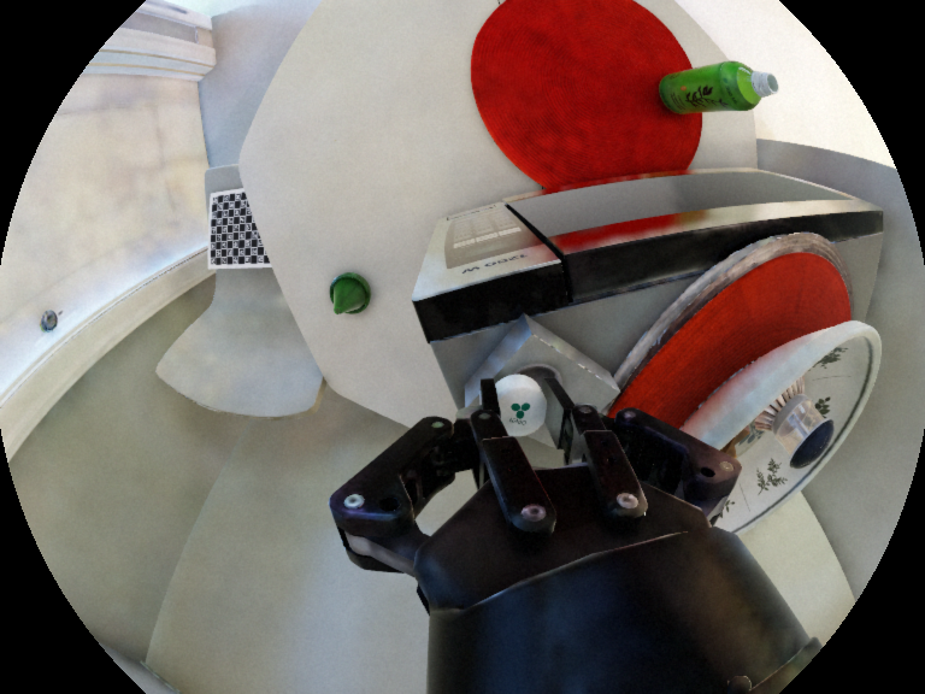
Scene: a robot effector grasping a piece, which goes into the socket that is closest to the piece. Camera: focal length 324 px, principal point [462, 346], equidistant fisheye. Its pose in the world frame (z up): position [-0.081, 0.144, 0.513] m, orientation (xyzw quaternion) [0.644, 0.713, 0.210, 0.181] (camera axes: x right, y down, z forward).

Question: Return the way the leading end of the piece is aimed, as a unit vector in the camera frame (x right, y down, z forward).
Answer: [-0.01, -0.28, 0.96]
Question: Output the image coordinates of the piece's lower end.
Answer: [515, 398]
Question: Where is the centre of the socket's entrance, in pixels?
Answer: [533, 387]
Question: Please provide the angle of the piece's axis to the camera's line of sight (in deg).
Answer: 27
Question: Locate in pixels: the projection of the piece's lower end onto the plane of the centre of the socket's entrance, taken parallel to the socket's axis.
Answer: [513, 388]
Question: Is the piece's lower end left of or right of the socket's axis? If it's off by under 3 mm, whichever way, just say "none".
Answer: Left
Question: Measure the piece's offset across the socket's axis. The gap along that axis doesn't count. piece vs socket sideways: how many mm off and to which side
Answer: 11.7 mm, left
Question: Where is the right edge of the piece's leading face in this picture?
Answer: [540, 390]
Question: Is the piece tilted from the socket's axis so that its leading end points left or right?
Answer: Left
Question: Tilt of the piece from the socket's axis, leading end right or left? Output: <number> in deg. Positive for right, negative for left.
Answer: -4
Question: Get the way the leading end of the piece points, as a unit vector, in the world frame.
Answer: [0.27, 0.03, -0.96]
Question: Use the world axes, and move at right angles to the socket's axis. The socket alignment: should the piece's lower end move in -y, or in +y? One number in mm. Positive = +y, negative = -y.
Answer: 12.2
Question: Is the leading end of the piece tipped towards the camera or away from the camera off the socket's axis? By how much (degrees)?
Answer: 15 degrees away
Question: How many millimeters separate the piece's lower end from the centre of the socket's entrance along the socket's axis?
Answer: 8.8 mm
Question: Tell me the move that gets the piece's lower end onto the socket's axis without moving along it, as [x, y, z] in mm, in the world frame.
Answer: [-1.4, 12.2, 0.0]
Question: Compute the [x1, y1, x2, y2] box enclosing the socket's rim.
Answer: [507, 366, 559, 407]
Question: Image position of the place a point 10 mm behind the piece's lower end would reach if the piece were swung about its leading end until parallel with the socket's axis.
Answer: [517, 410]
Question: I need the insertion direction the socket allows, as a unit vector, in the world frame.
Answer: [0.00, 0.00, -1.00]
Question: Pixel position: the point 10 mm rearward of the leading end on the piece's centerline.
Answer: [518, 406]
